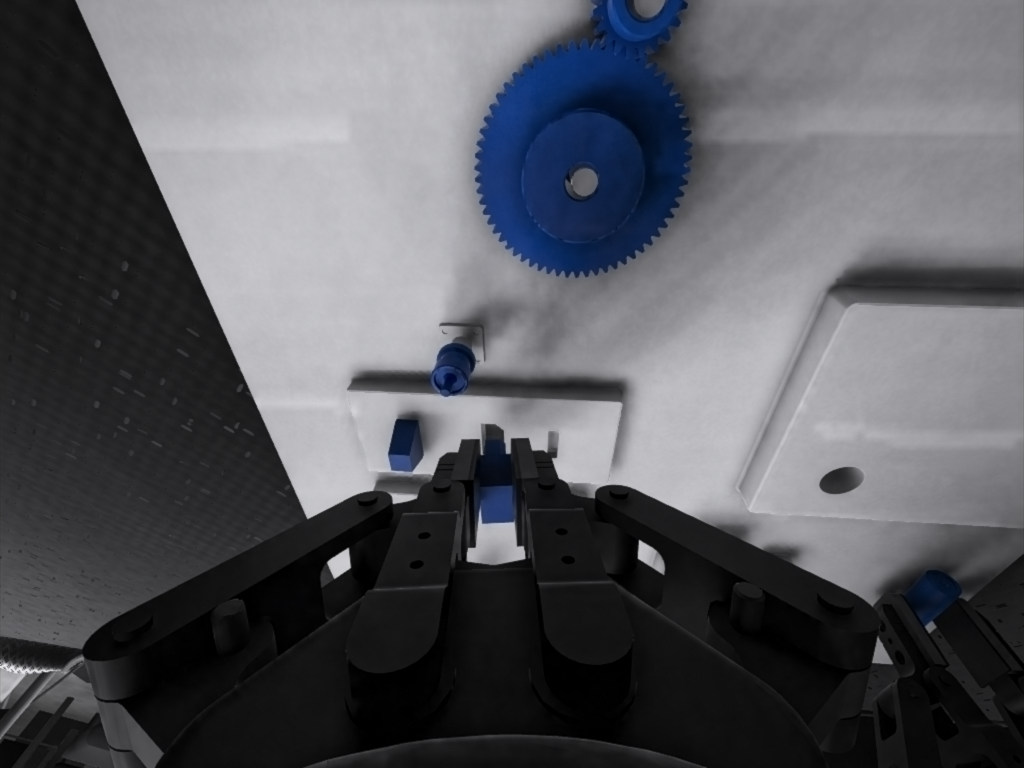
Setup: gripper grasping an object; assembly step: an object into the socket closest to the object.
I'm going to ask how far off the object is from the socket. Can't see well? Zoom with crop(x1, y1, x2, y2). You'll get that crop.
crop(420, 390, 570, 540)
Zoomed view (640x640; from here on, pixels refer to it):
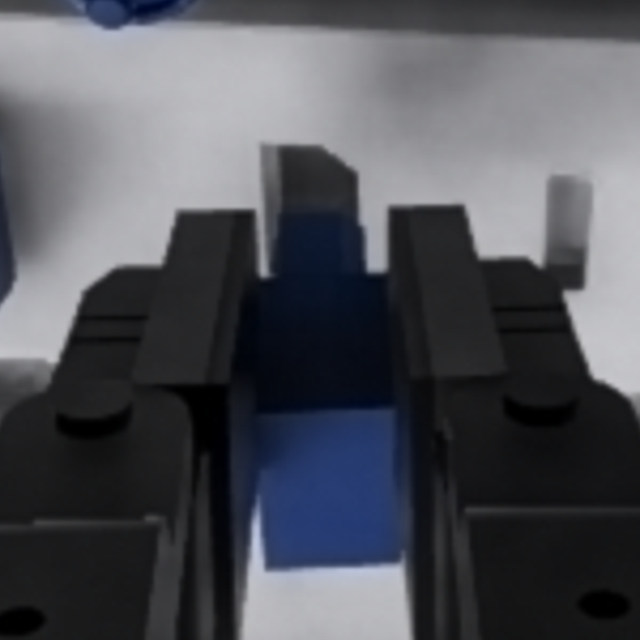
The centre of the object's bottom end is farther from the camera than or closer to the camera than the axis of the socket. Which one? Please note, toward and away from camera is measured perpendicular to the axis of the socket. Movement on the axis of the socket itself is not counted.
closer
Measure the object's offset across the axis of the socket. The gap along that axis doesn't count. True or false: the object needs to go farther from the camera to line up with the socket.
True
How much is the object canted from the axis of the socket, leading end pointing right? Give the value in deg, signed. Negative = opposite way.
-7
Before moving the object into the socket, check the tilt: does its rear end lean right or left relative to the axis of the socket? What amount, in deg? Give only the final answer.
7° right
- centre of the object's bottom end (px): (325, 275)
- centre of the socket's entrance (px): (309, 215)
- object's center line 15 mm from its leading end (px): (326, 394)
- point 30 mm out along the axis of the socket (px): (271, 439)
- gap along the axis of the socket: 14.0 mm
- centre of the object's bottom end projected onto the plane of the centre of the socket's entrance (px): (339, 178)
